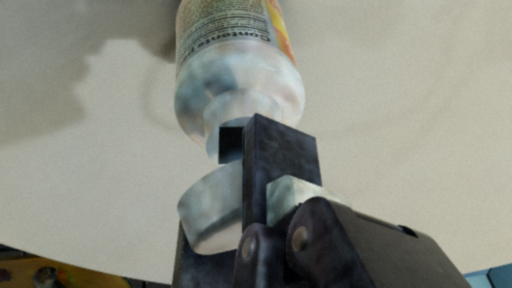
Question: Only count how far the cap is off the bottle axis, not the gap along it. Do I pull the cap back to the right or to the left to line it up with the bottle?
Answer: right

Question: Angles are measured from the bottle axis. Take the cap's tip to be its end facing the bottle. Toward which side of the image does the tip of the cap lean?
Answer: Left

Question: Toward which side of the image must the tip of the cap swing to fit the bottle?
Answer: Right

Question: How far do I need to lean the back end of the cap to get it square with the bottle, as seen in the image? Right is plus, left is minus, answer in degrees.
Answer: -16°

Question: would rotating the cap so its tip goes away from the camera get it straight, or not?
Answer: yes

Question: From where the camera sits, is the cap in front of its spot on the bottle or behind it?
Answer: in front
